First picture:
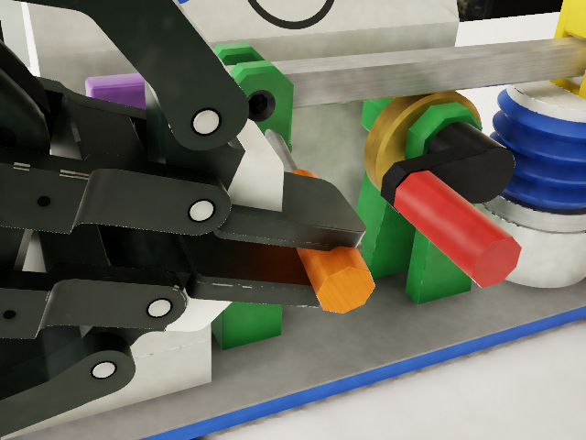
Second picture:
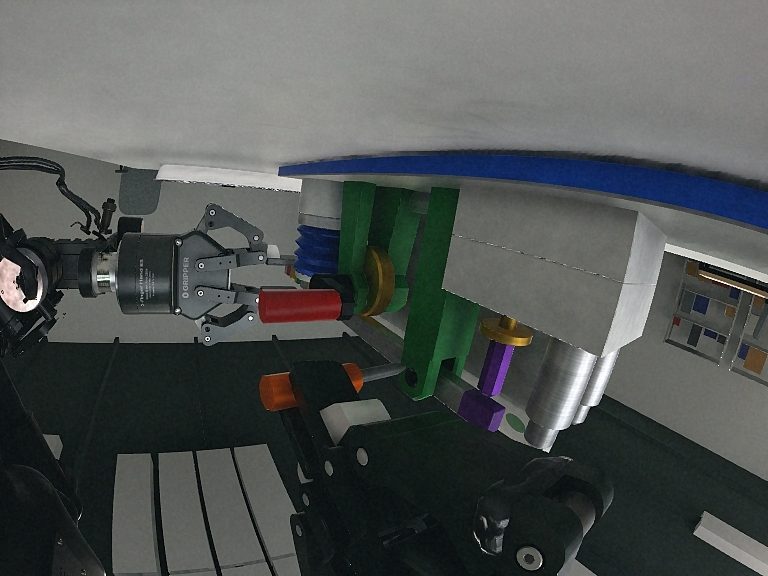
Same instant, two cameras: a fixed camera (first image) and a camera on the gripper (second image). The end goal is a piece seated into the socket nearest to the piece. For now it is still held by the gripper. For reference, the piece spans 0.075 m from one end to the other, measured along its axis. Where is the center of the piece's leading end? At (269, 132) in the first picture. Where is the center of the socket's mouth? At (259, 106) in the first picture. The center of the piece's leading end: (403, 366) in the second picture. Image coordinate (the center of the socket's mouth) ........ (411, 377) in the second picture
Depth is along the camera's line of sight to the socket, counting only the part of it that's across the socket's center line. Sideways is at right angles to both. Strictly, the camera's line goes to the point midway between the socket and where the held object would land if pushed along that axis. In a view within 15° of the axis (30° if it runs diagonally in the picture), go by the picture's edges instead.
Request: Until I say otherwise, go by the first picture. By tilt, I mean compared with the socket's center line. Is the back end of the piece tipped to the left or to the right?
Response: left
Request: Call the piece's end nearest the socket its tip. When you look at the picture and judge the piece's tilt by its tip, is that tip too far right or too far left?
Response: The tip is too far right.
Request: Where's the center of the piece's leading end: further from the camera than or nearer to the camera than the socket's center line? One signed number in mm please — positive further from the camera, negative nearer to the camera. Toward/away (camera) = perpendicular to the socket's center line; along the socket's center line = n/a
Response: +5.8
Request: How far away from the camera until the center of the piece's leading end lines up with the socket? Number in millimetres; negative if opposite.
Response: -5.8
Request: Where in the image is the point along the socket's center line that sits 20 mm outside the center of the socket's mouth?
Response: (285, 132)
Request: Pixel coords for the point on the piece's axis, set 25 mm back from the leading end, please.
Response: (289, 175)
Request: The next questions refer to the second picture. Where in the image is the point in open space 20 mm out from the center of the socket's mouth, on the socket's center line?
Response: (379, 383)
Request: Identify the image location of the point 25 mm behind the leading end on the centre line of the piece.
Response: (366, 374)
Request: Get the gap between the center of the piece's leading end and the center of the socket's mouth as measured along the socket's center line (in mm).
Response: 5.6
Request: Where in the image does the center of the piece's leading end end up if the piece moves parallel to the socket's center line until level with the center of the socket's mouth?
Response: (412, 365)
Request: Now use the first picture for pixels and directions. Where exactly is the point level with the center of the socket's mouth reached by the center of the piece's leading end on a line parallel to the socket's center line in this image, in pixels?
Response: (262, 125)
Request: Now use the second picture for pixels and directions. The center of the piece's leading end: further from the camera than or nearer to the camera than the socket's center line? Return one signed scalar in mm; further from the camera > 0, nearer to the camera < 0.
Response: -2.9
